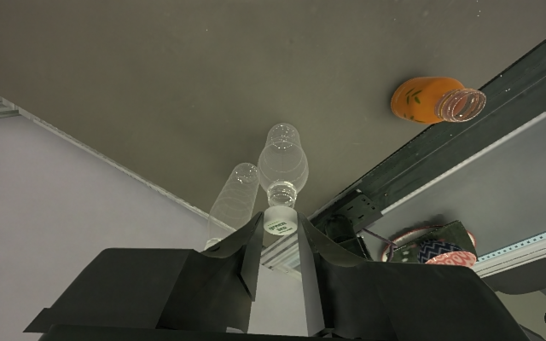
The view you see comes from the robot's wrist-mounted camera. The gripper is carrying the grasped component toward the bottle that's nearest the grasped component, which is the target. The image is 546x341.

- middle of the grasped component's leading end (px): (280, 214)
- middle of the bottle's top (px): (281, 204)
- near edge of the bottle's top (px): (281, 193)
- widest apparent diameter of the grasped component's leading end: 33 px
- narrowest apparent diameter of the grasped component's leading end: 18 px
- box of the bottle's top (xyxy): [269, 194, 294, 213]
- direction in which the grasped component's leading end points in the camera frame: [0.05, -0.69, 0.72]
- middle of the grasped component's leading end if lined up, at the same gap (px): (281, 213)
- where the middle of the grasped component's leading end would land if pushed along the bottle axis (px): (280, 205)
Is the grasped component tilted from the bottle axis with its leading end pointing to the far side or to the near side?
near side
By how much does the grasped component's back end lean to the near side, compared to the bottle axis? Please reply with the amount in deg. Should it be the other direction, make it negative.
-14.7
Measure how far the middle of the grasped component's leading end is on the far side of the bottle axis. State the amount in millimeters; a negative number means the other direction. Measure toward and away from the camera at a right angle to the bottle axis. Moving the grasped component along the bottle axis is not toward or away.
2.2
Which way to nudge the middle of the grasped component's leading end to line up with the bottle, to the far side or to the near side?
near side
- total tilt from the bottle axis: 14.7°
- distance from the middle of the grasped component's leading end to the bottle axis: 2.4 mm
